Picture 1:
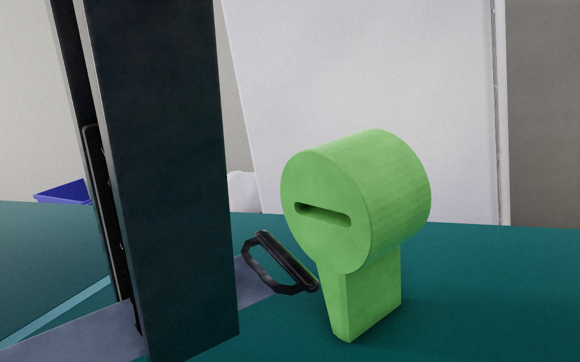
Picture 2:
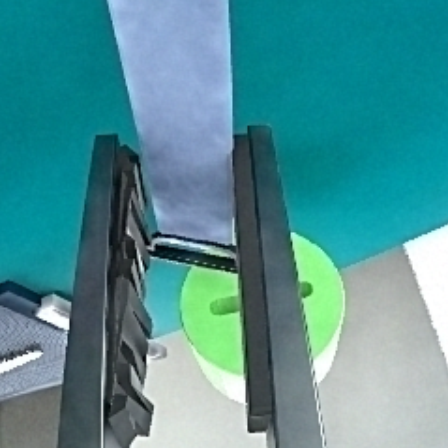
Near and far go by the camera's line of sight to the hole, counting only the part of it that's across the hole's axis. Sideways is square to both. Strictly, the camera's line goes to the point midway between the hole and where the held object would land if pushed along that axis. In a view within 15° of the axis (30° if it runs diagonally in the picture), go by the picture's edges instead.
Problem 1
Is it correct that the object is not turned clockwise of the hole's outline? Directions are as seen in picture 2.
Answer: No
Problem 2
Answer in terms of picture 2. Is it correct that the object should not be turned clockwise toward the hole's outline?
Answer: Yes
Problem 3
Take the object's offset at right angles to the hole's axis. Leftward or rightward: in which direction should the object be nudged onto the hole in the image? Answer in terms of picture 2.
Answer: Rightward
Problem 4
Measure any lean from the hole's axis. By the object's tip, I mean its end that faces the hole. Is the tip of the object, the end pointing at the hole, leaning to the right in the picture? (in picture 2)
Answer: No
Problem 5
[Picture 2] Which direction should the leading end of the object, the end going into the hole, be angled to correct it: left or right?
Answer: right
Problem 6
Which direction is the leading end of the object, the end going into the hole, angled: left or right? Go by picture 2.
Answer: left
